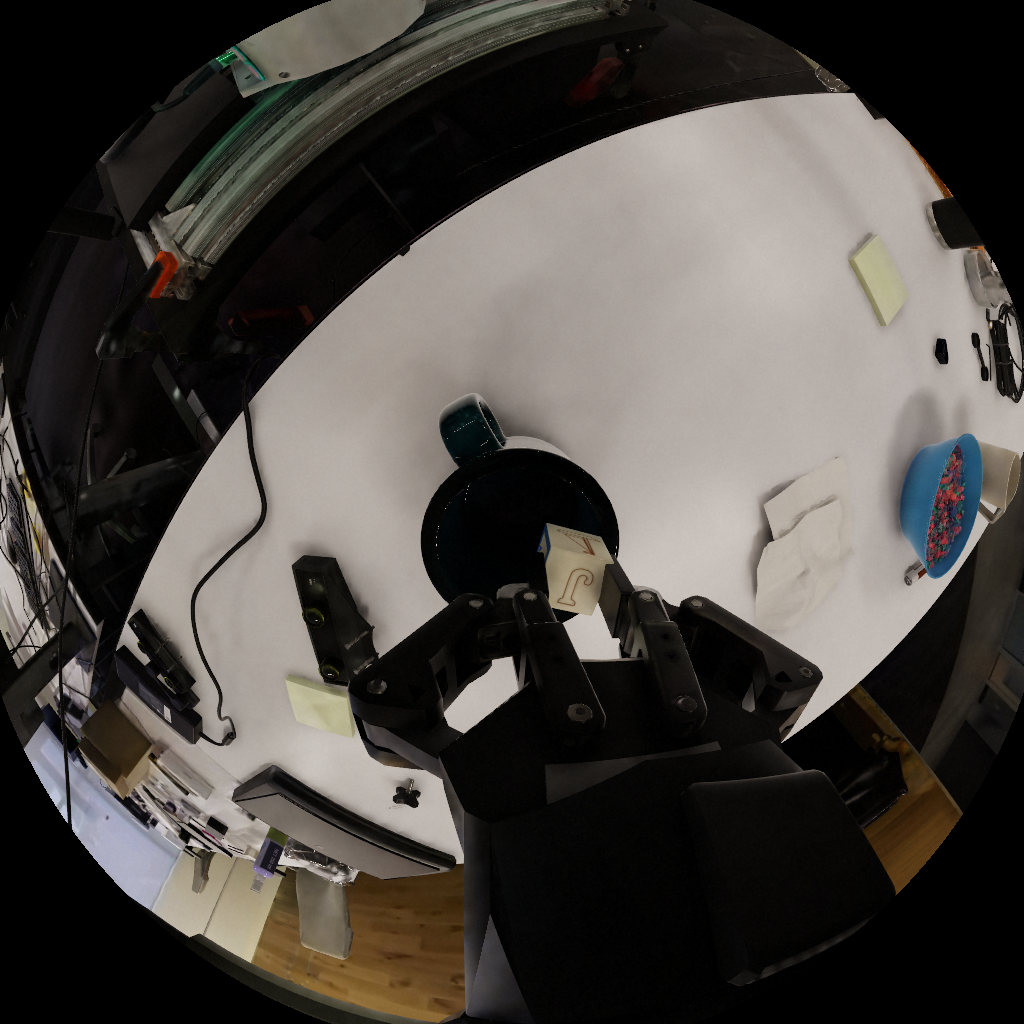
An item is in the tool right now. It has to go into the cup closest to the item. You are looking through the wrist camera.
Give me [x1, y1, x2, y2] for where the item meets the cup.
[270, 290, 750, 770]
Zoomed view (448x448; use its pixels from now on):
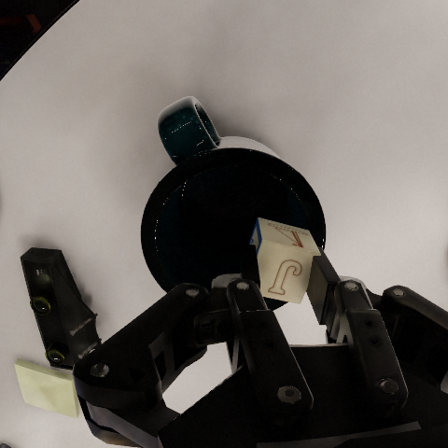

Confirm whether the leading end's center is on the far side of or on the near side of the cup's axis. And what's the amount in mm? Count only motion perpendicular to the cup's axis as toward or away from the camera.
6.1 mm to the far side

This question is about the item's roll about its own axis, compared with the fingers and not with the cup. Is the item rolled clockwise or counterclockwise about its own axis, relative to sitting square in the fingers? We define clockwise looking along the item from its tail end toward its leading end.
Clockwise

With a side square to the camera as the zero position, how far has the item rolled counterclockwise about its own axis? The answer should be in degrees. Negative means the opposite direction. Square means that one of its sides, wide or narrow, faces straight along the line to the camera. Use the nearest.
-31.5

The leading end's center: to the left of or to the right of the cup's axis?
Right

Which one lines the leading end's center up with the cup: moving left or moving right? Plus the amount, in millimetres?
22.2 mm left

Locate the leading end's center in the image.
(275, 247)

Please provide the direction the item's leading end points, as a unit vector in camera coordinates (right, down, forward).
[0.02, -0.32, 0.95]

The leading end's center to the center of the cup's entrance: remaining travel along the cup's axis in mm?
0.6 mm

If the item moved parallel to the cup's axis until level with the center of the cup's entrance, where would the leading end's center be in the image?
(275, 247)

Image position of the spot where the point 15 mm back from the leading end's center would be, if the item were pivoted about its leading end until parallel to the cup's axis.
(279, 259)
